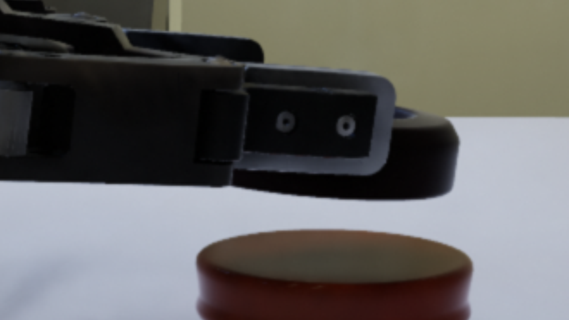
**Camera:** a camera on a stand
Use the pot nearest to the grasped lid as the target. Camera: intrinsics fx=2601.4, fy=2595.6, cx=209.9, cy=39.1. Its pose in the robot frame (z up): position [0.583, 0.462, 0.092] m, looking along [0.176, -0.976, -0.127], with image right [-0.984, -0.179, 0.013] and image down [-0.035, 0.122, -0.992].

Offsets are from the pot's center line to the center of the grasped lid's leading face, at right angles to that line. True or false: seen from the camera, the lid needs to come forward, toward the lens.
False
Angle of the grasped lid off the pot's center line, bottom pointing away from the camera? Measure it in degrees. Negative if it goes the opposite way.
-3
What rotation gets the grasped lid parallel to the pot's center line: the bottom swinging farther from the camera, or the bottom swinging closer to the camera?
farther
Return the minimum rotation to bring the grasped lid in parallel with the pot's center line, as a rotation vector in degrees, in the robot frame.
[-3, 4, 0]
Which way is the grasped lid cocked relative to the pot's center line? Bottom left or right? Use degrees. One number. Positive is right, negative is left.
-4
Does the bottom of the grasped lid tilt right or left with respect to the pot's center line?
left
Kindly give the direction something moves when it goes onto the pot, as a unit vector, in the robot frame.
[0.00, 0.00, -1.00]
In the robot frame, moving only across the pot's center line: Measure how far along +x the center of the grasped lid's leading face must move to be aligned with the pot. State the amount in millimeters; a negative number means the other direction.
-5
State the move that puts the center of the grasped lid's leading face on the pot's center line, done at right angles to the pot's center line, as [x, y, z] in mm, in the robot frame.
[-5.2, -4.6, 0.0]
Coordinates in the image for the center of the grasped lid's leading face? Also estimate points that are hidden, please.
(311, 178)
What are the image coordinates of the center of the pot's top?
(334, 254)
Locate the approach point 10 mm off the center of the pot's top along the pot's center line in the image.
(335, 212)
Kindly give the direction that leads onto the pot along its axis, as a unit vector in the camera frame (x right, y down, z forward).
[-0.01, 0.99, 0.13]
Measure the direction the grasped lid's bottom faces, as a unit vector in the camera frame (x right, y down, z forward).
[-0.09, 0.99, 0.08]
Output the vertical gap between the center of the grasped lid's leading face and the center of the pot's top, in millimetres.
19
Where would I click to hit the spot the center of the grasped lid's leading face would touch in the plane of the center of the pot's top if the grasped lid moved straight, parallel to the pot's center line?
(309, 257)
